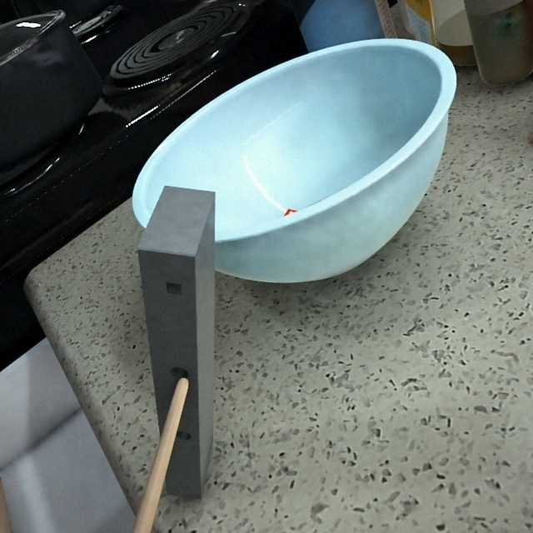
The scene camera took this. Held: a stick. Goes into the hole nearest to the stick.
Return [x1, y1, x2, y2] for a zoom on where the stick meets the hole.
[110, 320, 250, 460]
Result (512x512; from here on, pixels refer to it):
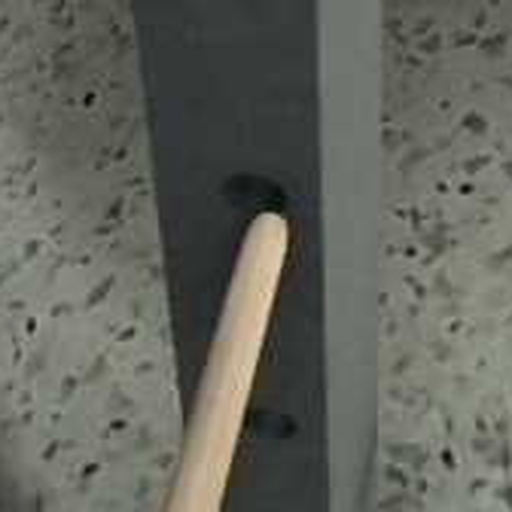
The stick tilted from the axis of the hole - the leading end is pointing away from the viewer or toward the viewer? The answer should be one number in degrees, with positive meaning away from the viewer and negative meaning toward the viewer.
-24
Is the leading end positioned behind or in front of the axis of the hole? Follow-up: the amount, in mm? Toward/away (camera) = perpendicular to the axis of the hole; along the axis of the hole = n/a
In front, 4.7 mm
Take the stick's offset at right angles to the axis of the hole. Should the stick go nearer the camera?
No
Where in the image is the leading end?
(273, 214)
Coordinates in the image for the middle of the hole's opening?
(254, 195)
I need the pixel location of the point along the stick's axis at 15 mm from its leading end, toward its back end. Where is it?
(224, 387)
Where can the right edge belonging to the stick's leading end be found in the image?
(292, 219)
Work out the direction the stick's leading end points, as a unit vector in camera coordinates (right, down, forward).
[0.22, -0.89, 0.40]
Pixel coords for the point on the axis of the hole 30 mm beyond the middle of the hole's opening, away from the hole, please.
(168, 501)
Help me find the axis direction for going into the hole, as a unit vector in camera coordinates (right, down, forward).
[0.11, -0.67, 0.73]
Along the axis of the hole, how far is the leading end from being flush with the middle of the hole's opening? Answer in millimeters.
4.7 mm
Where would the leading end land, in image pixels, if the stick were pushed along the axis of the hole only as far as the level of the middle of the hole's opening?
(285, 171)
